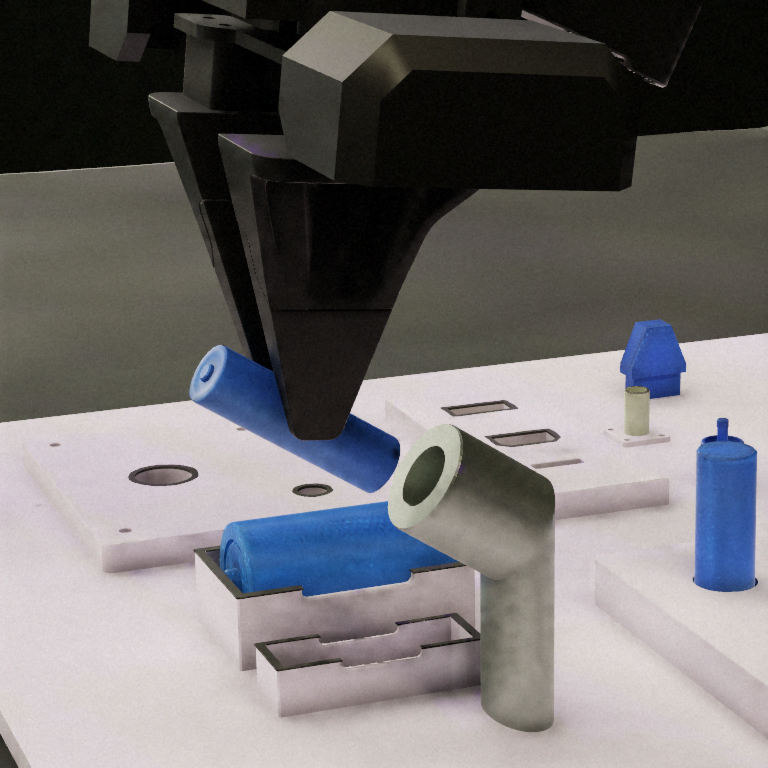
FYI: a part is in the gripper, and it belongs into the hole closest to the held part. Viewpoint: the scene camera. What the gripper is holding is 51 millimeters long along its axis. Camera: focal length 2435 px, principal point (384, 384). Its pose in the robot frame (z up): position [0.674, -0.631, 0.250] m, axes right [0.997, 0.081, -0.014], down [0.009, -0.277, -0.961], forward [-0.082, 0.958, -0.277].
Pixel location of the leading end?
(382, 466)
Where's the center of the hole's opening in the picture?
(423, 475)
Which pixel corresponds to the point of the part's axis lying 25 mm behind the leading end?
(297, 421)
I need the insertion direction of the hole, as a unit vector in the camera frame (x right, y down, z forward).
[0.78, 0.44, 0.43]
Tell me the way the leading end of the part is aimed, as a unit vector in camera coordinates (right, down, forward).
[0.78, 0.43, 0.45]
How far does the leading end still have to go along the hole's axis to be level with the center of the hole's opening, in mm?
11.6 mm
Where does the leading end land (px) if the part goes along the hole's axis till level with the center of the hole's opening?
(421, 487)
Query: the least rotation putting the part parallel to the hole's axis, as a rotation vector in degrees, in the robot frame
[-1, 0, -1]
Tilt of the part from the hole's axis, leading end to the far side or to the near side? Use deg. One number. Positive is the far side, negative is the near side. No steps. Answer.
1.3
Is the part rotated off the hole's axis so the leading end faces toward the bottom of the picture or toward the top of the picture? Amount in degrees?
0.8 degrees up
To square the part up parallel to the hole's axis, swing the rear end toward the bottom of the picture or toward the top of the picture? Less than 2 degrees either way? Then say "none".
none
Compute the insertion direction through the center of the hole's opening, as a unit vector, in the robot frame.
[0.75, 0.36, -0.56]
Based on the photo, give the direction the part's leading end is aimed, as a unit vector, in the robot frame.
[0.75, 0.38, -0.55]
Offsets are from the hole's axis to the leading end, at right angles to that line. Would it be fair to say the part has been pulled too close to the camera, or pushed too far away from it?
pulled
